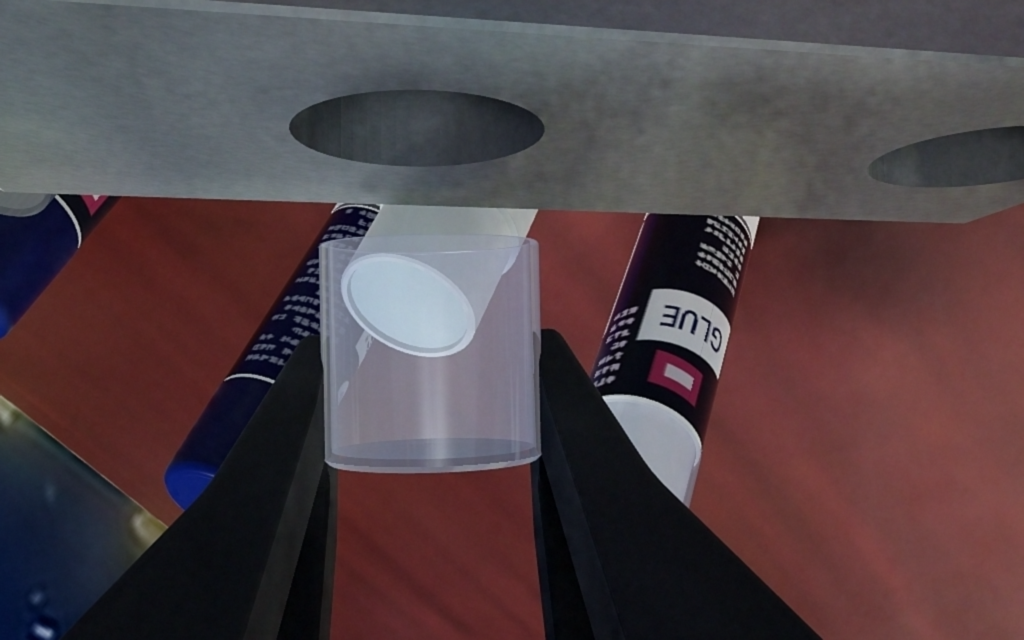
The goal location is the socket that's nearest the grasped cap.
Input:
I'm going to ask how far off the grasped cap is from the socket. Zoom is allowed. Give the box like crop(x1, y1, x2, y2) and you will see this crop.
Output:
crop(170, 0, 760, 590)
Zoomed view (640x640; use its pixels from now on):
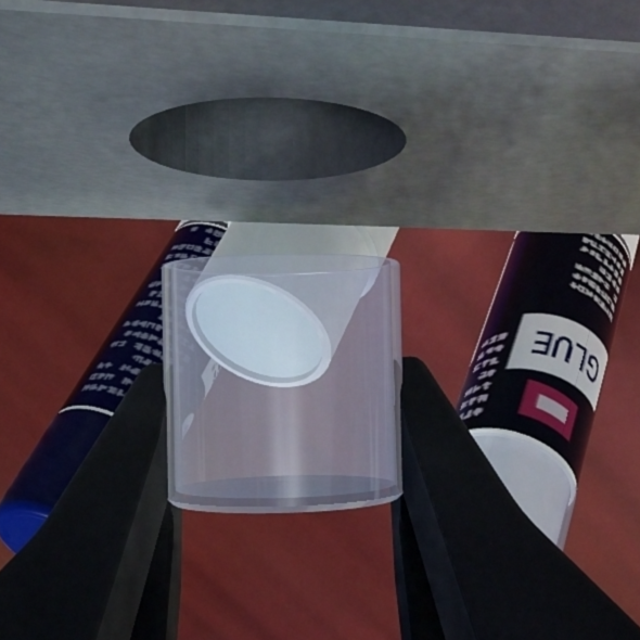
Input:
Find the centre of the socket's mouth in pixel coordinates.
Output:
(269, 143)
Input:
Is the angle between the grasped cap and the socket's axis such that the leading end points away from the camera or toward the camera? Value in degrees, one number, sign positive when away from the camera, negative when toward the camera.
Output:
-6
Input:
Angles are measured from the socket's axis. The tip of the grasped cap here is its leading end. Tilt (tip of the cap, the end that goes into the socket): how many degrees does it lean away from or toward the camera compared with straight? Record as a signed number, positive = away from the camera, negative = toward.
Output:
-6°
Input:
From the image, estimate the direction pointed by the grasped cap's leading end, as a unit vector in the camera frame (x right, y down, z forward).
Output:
[-0.02, -1.00, 0.01]
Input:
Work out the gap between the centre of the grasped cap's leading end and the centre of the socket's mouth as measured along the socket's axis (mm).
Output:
8.4 mm
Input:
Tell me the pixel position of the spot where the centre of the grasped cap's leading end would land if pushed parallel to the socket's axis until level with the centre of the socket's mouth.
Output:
(280, 187)
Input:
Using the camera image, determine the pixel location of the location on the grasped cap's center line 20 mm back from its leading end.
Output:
(285, 453)
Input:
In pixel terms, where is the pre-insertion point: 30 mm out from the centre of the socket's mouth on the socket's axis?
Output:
(271, 464)
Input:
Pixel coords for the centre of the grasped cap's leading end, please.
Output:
(281, 264)
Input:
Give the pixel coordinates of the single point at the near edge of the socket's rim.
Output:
(268, 97)
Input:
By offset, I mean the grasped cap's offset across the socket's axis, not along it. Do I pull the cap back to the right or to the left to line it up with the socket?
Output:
left
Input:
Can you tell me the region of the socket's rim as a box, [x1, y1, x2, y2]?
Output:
[129, 97, 406, 180]
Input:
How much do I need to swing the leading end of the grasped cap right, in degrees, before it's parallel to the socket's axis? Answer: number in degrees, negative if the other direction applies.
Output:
1
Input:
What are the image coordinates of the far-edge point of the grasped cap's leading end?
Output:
(281, 273)
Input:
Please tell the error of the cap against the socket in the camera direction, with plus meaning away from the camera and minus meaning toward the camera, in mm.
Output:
+15.4 mm
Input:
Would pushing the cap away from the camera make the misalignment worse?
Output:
Yes
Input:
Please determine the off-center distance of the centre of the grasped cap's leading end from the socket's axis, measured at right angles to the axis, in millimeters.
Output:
15.4 mm
